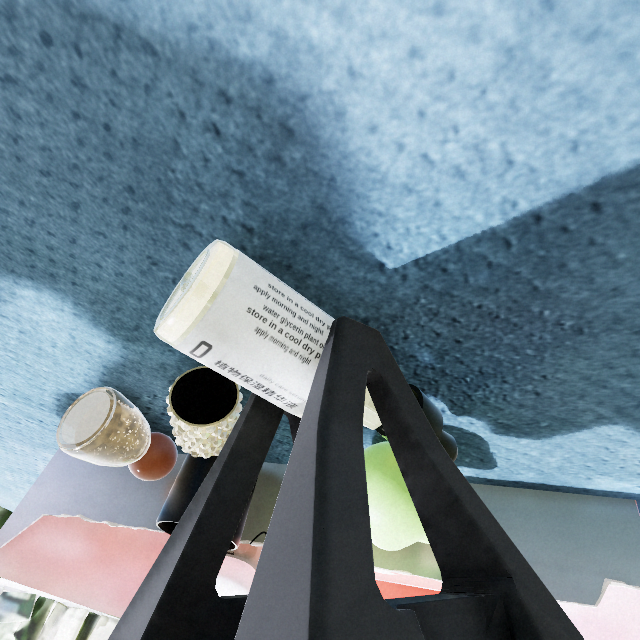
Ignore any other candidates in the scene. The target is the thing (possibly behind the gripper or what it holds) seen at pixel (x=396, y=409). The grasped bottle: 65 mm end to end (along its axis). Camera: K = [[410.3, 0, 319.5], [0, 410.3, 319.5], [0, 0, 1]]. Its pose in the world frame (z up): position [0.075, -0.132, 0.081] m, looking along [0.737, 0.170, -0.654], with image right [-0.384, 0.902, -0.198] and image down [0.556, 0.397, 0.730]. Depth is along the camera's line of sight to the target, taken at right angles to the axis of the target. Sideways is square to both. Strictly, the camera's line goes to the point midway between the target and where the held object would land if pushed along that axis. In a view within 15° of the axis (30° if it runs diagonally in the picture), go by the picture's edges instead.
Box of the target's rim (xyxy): [375, 387, 419, 432]
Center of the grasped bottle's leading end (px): (378, 407)
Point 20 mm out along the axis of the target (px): (357, 372)
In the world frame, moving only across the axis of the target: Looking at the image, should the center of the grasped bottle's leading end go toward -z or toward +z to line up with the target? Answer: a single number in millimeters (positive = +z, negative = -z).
-3
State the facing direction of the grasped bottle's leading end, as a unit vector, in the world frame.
[0.29, 0.96, -0.02]
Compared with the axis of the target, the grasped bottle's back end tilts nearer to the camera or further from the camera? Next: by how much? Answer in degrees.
Further, 5°
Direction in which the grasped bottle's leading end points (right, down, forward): [0.75, 0.53, 0.39]
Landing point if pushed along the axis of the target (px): (390, 418)
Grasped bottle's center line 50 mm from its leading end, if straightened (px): (256, 300)
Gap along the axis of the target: 6 mm
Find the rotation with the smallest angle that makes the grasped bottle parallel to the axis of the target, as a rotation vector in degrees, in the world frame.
[2, -1, -9]
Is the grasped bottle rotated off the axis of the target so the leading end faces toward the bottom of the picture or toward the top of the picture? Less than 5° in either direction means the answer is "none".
Up
